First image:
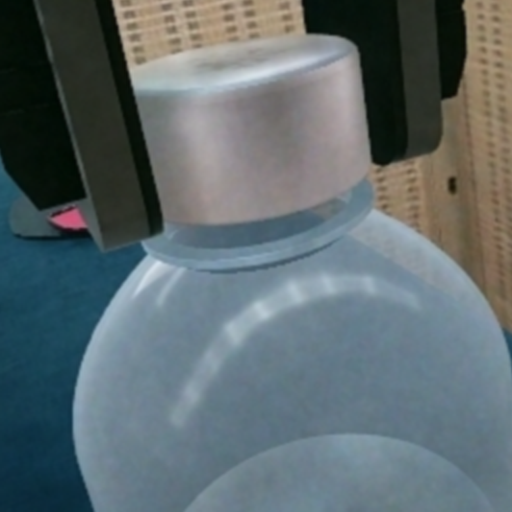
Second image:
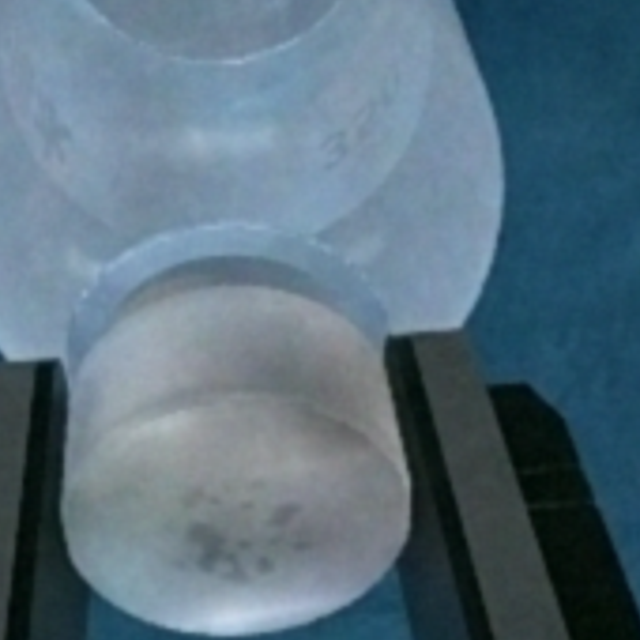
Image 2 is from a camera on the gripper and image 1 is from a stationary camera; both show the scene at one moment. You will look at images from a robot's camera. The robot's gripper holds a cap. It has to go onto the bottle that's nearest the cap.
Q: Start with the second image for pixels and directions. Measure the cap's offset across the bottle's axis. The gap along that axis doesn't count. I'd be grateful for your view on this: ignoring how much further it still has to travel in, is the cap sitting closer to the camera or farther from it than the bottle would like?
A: farther
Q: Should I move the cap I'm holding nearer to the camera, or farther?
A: I should move it nearer.
